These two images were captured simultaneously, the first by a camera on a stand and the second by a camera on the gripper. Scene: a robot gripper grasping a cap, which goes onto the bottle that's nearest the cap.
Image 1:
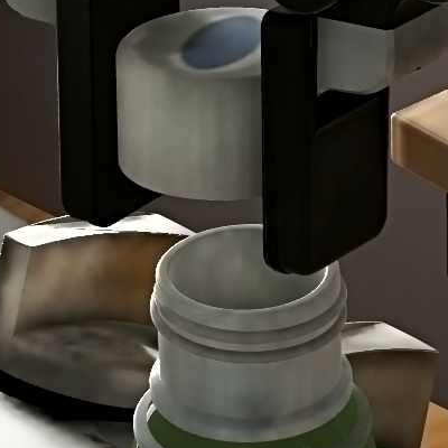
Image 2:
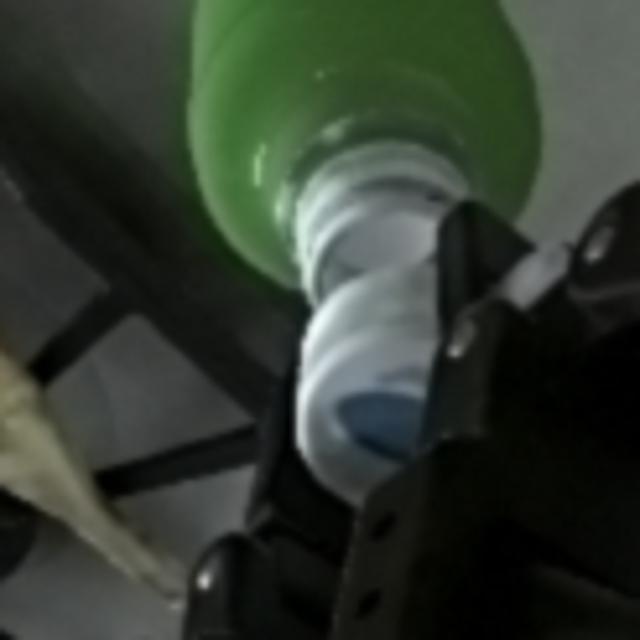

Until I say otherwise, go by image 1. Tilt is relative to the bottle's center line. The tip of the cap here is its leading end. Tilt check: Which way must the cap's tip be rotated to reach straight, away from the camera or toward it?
The tip must be rotated 7° away from the camera.
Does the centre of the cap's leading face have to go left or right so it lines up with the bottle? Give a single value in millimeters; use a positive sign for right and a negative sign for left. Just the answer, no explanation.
2.4
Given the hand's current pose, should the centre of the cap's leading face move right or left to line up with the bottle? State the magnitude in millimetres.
Right, 2.4 mm
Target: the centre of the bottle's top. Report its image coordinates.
(247,267)
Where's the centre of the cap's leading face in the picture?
(227,157)
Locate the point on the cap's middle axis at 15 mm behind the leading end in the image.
(224,55)
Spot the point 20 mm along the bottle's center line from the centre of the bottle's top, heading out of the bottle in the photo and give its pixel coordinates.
(244,142)
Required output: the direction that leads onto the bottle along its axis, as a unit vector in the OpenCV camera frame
[0.02, 0.88, 0.47]
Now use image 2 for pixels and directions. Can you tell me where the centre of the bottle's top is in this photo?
(398,282)
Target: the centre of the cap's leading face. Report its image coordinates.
(414,361)
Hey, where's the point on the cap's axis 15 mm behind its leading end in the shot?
(414,423)
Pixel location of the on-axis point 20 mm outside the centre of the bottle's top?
(414,354)
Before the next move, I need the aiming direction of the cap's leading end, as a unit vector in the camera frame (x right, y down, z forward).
[0.02, -0.32, 0.95]
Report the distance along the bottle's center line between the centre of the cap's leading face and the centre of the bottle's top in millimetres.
17.9 mm
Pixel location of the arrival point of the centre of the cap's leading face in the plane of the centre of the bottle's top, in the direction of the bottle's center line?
(399,296)
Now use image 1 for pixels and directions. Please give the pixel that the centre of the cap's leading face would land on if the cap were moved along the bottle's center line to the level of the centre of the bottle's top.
(230,270)
